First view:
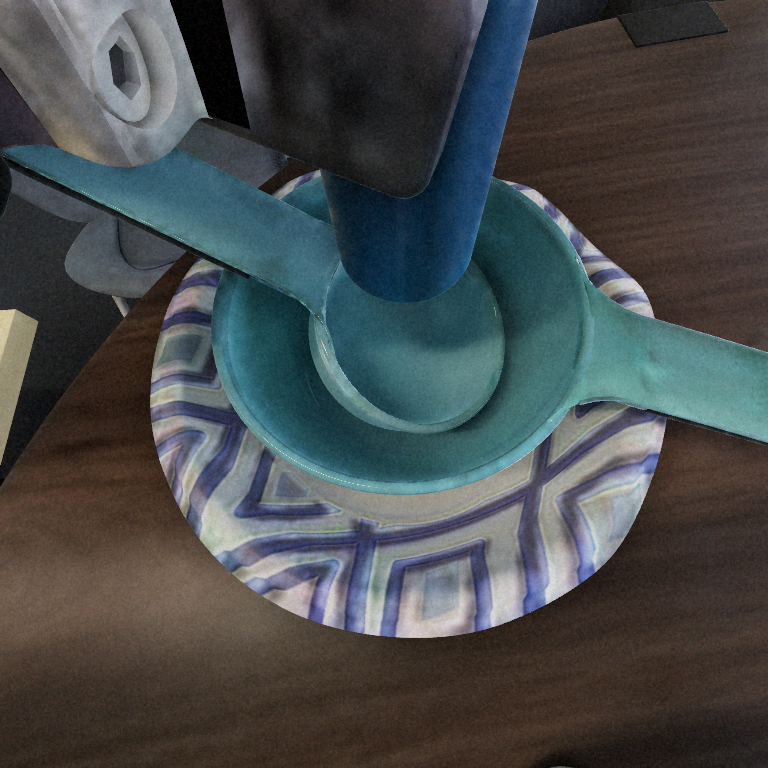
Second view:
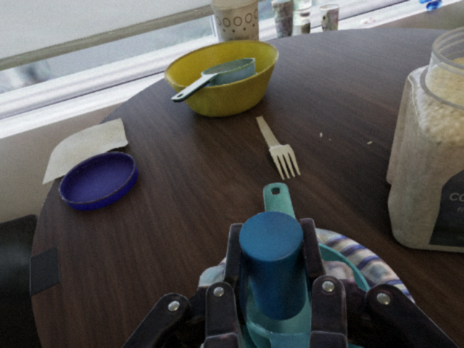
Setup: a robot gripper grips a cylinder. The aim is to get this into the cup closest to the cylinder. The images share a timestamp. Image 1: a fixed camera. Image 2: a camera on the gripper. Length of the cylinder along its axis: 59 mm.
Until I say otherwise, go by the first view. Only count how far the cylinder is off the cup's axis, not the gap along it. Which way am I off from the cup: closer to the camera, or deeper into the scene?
Deeper into the scene.
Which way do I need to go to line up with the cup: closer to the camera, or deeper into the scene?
Closer to the camera.
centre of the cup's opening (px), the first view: (399, 299)
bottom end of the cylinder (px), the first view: (405, 247)
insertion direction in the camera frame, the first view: [0.04, 0.33, 0.94]
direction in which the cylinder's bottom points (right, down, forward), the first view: [0.04, 0.34, 0.94]
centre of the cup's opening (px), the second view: (296, 298)
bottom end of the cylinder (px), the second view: (280, 295)
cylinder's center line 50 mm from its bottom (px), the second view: (272, 245)
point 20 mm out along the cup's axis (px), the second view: (294, 280)
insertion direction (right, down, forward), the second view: [0.16, 0.75, 0.64]
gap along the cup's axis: 7.3 mm
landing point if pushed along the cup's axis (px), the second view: (280, 301)
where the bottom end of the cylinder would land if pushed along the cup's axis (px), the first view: (405, 266)
